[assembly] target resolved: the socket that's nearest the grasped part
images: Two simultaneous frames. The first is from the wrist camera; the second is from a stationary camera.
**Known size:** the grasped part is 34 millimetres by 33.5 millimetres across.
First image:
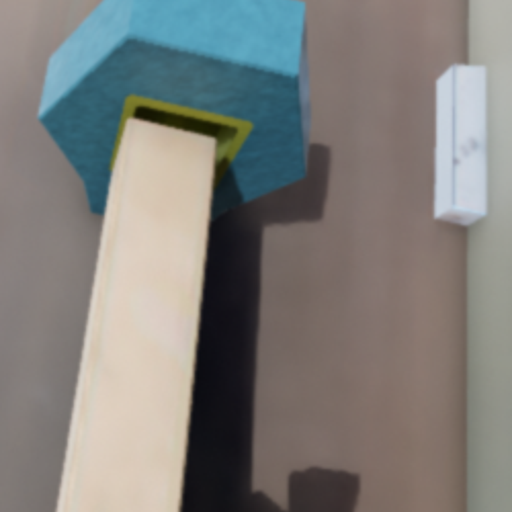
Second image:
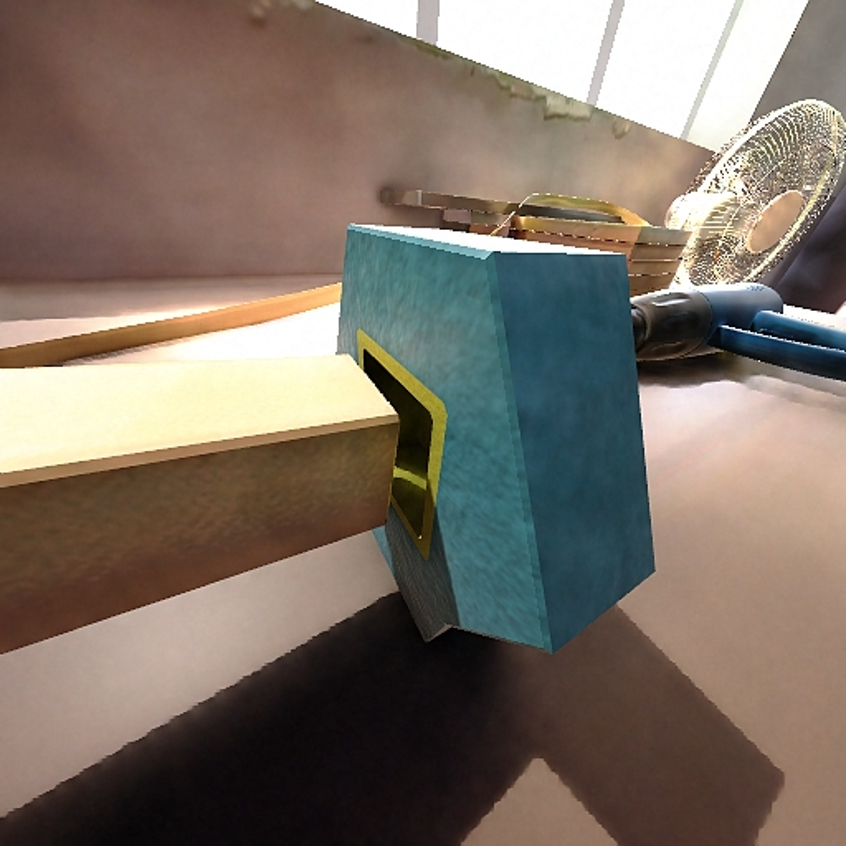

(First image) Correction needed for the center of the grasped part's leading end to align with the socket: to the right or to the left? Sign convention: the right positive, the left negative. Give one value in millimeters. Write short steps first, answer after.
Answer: Leading end at [161, 158], socket at [174, 149]
Gap along the axis ≈ 4.5 mm
Pushed straight in, it lands at [162, 148]
Its miss has a component of 12.0 px to the left
Scale that way ≈ 2.6 px/mm
Offset = 12.0 / 2.6 = 4.6 mm
Answer: 4.6

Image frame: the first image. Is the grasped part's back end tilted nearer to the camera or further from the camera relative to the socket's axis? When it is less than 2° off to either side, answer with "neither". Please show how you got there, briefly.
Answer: If it were straight, the grasped part would be seen about 55° from end-on
It's seen about 50° from end-on
Its back end leans 55 - 50 = 5° nearer to the camera, so its leading end points further from the camera
Answer: Nearer
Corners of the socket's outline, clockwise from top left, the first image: [136, 104], [239, 128], [206, 186], [119, 167]
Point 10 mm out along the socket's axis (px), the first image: [171, 172]
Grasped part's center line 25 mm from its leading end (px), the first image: [153, 214]
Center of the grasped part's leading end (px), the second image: [368, 437]
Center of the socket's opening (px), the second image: [390, 440]
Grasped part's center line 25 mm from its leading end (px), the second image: [263, 456]
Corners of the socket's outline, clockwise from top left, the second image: [362, 346], [433, 415], [420, 541], [367, 454]
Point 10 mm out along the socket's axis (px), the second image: [353, 450]
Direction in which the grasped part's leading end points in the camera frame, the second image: [0.86, -0.15, 0.48]
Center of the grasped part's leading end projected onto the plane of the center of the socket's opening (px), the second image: [383, 433]
